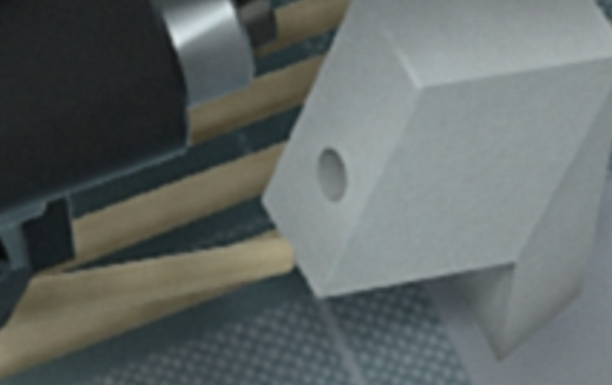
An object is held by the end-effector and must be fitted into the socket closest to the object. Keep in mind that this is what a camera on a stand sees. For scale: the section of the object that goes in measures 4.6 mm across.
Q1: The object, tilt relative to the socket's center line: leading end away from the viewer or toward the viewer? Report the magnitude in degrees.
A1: toward, 2 degrees
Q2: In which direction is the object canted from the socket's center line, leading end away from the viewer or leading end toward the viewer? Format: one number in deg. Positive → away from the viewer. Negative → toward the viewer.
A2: -2
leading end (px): (289, 254)
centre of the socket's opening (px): (331, 175)
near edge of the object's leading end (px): (298, 252)
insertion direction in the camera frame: [0.90, -0.17, 0.40]
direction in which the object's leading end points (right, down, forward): [0.91, -0.18, 0.37]
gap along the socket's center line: 0.0077 m
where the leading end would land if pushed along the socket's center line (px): (345, 244)
